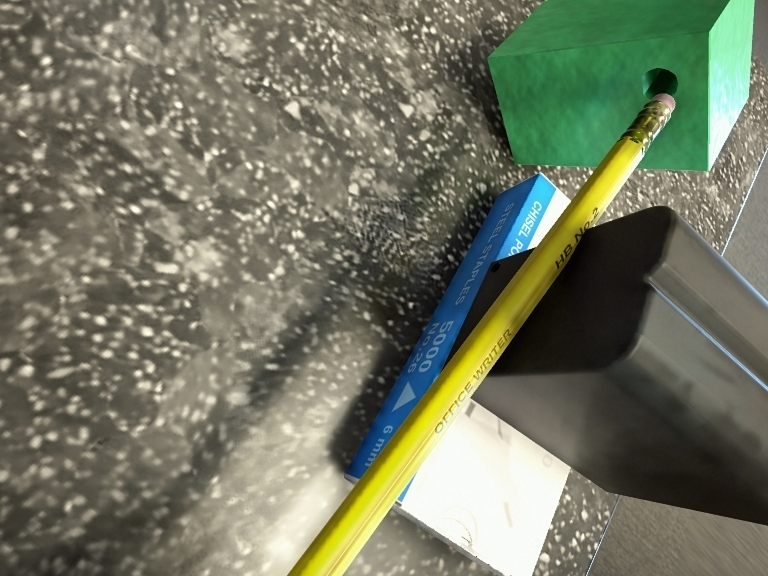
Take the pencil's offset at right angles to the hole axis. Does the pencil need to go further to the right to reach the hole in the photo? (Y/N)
N
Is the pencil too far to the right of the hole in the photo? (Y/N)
Y
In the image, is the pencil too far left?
No
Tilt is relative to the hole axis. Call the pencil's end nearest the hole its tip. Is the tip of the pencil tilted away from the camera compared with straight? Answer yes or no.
no
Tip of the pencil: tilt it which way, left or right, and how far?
2° to the left
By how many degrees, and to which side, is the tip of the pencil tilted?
2° to the right
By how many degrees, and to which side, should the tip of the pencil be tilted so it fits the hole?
2° to the left
